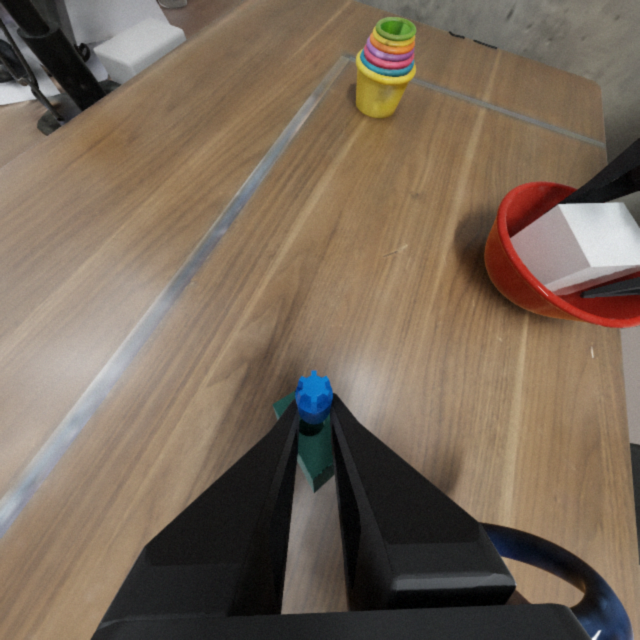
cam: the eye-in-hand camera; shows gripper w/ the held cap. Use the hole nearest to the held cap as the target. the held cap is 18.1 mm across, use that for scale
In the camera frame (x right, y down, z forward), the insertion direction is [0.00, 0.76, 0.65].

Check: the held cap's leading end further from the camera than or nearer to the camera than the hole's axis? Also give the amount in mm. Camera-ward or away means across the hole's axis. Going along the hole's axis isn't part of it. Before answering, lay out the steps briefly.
Leading end at [314, 407], hole at [310, 419]
Gap along the axis ≈ 25.2 mm
Pushed straight in, it lands at [314, 425]
Its miss has a component of 6.0 px nearer to the camera
Scale that way ≈ 1.62 px/mm
Offset = 6.0 / 1.62 = 3.7 mm
=> 3.7 mm nearer

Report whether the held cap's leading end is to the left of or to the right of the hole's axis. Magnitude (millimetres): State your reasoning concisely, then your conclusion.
Leading end at [314, 407], hole at [310, 419]
Gap along the axis ≈ 25.2 mm
Pushed straight in, it lands at [314, 425]
Its miss has a component of 4.6 px to the right
Scale that way ≈ 1.55 px/mm
Offset = 4.6 / 1.55 = 3.0 mm
=> 3.0 mm right

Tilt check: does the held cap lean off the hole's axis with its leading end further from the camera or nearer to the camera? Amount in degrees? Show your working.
If it were straight, the held cap would be seen about 25° from end-on
It's seen about 18° from end-on
Its tail end leans 25 - 18 = 7° nearer to the camera, so its leading end points further from the camera
=> 7° further

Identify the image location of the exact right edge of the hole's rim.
[324, 418]

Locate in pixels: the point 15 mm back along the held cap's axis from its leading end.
[314, 396]

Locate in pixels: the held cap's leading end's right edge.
[330, 405]

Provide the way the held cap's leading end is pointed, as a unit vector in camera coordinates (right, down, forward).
[-0.02, 0.67, 0.74]

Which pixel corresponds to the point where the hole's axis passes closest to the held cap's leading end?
[308, 401]
